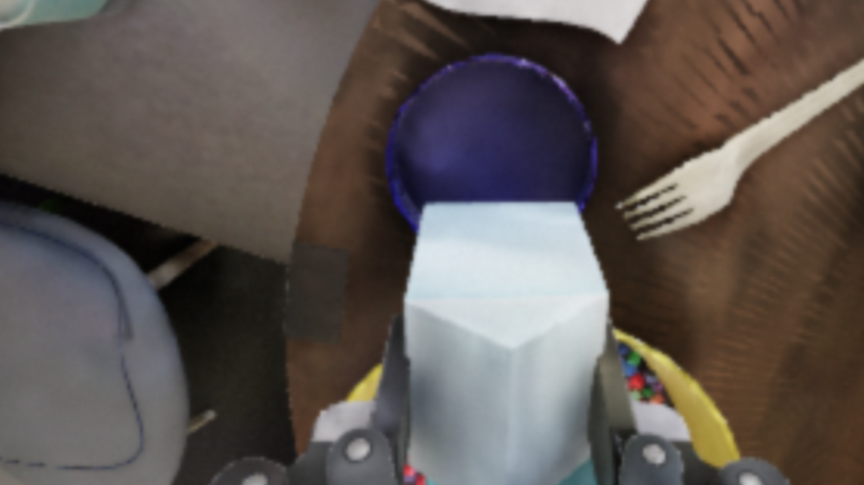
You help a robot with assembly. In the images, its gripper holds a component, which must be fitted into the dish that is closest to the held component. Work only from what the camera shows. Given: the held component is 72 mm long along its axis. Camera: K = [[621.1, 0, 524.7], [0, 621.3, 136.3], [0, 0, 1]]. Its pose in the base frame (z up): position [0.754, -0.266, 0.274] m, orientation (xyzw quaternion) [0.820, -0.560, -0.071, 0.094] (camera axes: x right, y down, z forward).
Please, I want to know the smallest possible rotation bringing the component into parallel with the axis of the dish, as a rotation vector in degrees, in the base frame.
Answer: [-8, 3, 0]

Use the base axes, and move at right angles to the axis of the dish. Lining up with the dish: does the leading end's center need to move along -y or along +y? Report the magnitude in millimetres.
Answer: +y, 12 mm

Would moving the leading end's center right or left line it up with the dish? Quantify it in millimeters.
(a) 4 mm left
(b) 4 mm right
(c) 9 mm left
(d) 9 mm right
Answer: c

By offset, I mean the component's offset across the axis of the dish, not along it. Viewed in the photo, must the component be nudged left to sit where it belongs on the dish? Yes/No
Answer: Yes

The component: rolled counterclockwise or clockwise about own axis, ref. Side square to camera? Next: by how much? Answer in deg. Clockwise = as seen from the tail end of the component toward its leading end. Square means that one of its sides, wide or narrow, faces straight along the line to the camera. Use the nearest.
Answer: clockwise, 6.7 degrees

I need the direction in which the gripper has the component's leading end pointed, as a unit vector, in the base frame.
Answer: [0.05, 0.14, -0.99]

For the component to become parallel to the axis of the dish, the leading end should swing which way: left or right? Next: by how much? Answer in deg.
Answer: right, 7.1 degrees

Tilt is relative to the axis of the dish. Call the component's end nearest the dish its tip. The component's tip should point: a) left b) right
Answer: b

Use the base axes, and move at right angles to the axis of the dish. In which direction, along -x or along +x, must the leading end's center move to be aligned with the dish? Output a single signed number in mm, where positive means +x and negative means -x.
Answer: 13

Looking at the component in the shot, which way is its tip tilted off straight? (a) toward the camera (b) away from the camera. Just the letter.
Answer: a

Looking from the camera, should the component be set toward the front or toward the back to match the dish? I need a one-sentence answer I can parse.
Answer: It should be set toward the front.

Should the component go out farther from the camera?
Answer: No

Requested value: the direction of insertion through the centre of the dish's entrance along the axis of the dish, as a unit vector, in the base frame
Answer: [0.00, 0.00, -1.00]

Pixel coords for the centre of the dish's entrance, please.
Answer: (491, 164)

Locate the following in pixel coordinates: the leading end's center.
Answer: (498, 271)

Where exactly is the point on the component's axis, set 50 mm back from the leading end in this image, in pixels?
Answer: (508, 376)

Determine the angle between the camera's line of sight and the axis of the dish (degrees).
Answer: 16.5 degrees

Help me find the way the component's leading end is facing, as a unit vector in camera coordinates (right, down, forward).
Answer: [-0.10, -0.33, 0.94]

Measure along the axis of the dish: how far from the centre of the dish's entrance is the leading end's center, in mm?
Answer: Hard to tell from this far: about 58 to 85 mm. A closer look would help.

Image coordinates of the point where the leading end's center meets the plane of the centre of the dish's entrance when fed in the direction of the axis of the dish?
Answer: (506, 201)

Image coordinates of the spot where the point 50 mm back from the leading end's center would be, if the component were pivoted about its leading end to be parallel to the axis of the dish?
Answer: (487, 359)
